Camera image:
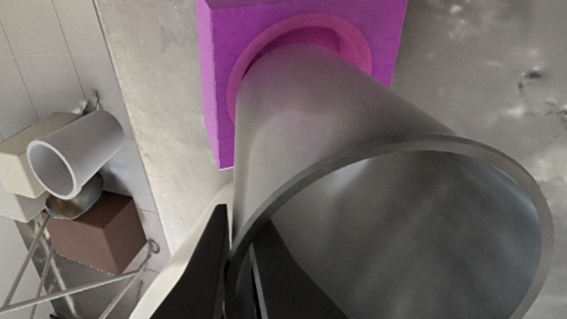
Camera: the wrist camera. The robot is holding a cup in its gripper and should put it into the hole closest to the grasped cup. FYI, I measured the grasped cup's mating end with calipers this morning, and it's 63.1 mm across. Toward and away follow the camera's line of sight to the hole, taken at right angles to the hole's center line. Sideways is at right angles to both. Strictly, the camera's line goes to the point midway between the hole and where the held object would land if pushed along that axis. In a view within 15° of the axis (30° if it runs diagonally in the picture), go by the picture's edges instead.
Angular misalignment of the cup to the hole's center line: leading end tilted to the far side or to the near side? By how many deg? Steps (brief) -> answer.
Leading end at [296, 98]
50 mm back along its center line: [328, 161]
If it were straight, that would be at [349, 172]
The difference has a component of 18.3 px to the near side
At about 1.8 px/mm, that's 18.3 / 1.8 = 10.2 mm
Its back end leans asin(10.2 / 50) = 12° that way, so its leading end points to the far side
So: Far side, 12°
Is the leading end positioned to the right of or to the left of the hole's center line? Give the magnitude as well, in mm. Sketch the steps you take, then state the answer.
Leading end at [296, 98], hole at [302, 86]
Gap along the axis ≈ 9.6 mm
Pushed straight in, it lands at [288, 88]
Its miss has a component of 11.9 px left
Scale that way ≈ 1.94 px/mm
Offset = 11.9 / 1.94 = 6.1 mm
So: Left, 6.1 mm
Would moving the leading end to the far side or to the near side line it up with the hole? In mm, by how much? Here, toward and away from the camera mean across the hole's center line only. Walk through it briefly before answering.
Leading end at [296, 98], hole at [302, 86]
Gap along the axis ≈ 9.6 mm
Pushed straight in, it lands at [288, 88]
Its miss has a component of 6.6 px to the near side
Scale that way ≈ 1.51 px/mm
Offset = 6.6 / 1.51 = 4.4 mm
So: Far side, 4.4 mm
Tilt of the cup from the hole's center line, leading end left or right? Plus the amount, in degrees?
Right, 4°
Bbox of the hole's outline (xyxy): [239, 25, 360, 138]
